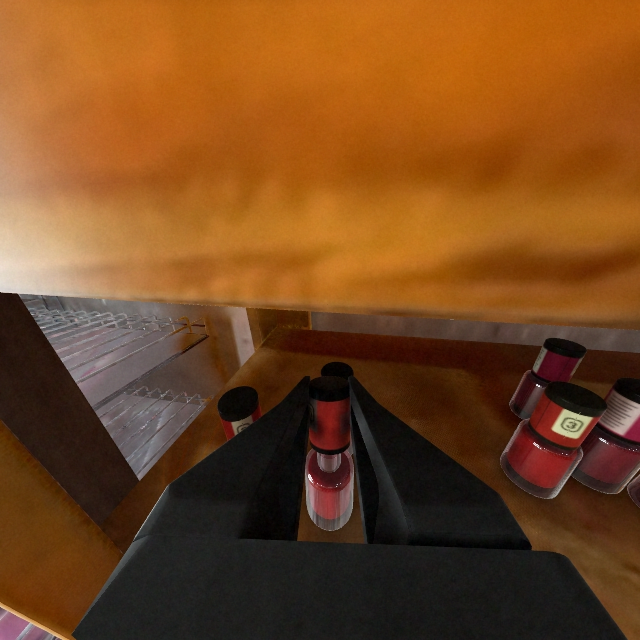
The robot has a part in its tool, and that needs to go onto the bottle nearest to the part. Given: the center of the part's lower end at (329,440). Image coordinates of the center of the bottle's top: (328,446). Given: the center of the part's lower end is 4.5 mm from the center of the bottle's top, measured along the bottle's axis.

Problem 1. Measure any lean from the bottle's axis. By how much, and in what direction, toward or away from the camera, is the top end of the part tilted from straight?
21° away from the camera
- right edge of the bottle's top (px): (341,446)
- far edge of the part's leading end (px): (329,428)
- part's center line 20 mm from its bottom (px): (329,404)
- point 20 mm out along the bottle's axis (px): (328,420)
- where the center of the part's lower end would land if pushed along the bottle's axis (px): (329,446)
